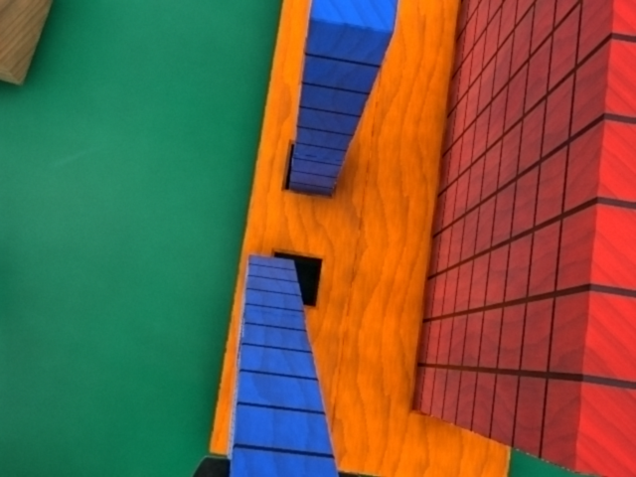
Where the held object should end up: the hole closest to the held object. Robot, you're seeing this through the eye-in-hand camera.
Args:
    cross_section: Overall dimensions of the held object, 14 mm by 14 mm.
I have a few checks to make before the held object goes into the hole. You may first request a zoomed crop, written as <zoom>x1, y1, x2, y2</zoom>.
<zoom>160, 200, 360, 400</zoom>
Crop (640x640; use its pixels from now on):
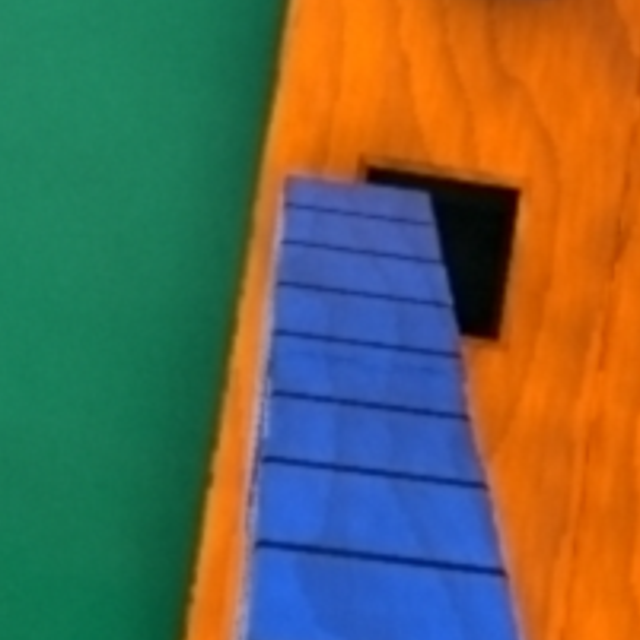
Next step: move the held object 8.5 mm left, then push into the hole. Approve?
No. That move goes the wrong way. Swing the held object's top 19.6 deg up in the image, pivoting on its leading end. Move the held object 8.5 mm right. Then push it straight in.
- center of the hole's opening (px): [433, 252]
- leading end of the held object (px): [347, 252]
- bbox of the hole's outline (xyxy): [338, 158, 527, 346]
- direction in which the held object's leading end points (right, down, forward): [-0.08, -0.18, 0.98]
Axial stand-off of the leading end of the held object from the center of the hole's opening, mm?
Hard to tell when looking along the axis: roughly 0 to 21 mm. A side view would settle it.
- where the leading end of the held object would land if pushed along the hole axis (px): [347, 256]
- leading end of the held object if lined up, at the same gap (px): [435, 247]
